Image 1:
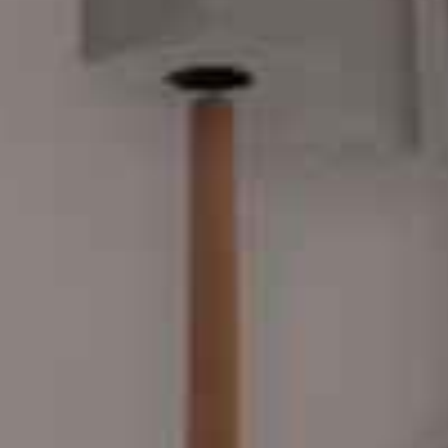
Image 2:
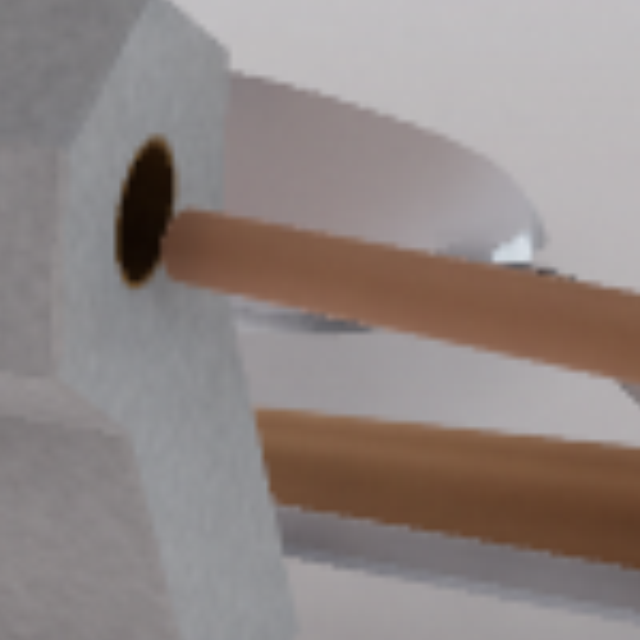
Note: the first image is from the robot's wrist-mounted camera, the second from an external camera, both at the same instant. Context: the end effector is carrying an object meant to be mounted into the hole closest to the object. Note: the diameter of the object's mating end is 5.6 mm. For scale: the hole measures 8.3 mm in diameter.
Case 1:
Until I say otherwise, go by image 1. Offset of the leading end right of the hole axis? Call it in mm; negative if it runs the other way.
0
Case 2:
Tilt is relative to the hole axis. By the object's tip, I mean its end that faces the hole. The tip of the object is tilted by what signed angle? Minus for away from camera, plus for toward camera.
+2°
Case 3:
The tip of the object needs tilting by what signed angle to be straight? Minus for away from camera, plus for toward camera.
-2°
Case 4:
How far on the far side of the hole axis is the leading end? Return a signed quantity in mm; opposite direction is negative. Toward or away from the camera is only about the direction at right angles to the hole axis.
2
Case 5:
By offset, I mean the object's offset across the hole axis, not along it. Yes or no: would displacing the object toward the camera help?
Yes
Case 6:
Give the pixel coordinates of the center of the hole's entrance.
(209, 79)
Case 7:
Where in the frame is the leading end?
(212, 98)
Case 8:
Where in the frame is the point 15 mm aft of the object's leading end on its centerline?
(212, 237)
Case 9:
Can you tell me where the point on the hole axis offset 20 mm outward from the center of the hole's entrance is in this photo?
(212, 266)
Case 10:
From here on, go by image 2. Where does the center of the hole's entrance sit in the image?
(145, 212)
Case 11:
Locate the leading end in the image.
(171, 242)
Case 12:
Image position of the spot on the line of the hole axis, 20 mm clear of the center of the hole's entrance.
(459, 265)
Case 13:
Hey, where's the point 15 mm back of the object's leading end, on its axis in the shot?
(405, 290)
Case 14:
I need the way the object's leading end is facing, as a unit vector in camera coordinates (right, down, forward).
[-0.91, -0.17, 0.37]
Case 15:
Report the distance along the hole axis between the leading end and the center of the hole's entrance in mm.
2 mm
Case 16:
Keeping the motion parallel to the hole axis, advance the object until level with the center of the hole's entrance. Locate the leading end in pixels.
(145, 238)
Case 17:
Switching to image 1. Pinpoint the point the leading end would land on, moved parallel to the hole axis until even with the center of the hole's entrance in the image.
(211, 83)
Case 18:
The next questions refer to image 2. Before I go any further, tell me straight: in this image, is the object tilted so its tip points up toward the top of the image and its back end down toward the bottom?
Yes
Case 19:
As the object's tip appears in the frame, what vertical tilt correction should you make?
Tip tilted down
